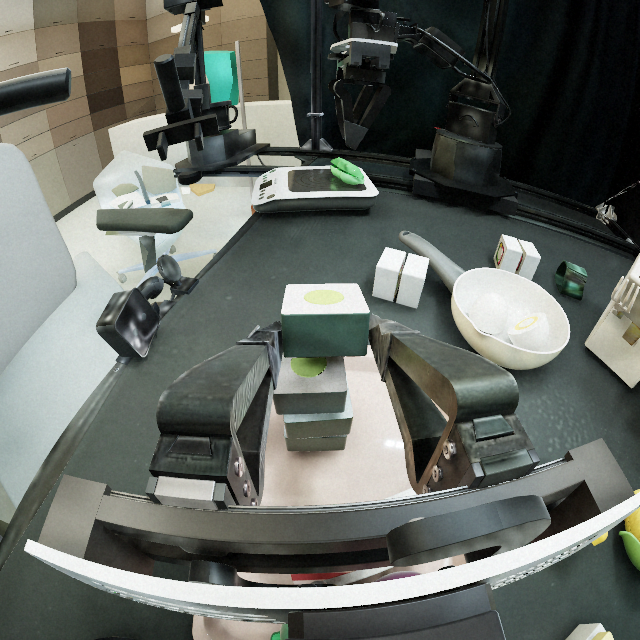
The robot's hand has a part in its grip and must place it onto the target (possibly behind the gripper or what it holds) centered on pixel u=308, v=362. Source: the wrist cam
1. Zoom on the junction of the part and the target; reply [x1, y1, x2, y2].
[250, 250, 440, 440]
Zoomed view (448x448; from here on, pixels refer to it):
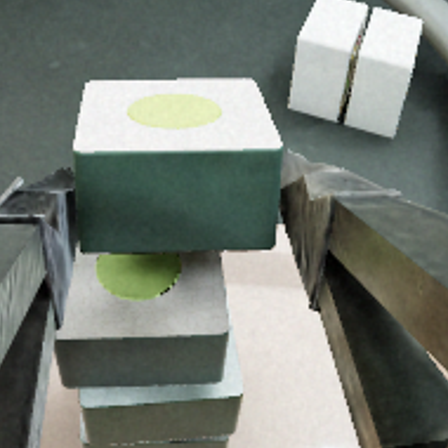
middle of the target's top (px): (138, 265)
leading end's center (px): (174, 207)
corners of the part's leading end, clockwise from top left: (89, 169), (250, 166), (277, 252), (78, 256)
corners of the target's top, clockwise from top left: (57, 204), (215, 200), (232, 333), (48, 339)
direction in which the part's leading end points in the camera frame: [0.00, 0.90, 0.43]
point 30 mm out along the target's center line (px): (134, 164)
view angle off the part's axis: 61°
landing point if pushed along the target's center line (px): (173, 252)
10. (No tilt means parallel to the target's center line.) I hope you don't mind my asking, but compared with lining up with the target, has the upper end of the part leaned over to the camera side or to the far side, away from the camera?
Far side
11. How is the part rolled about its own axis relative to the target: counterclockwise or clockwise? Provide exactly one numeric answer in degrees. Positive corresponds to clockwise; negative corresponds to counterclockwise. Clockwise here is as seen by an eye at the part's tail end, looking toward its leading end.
1
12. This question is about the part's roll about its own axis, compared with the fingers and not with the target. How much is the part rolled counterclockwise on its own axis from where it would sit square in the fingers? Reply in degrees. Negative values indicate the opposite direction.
-1
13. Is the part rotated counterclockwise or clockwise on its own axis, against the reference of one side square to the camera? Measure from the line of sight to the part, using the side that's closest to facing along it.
counterclockwise
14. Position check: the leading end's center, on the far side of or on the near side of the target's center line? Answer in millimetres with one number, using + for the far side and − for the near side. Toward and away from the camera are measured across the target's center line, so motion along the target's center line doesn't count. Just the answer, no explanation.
3
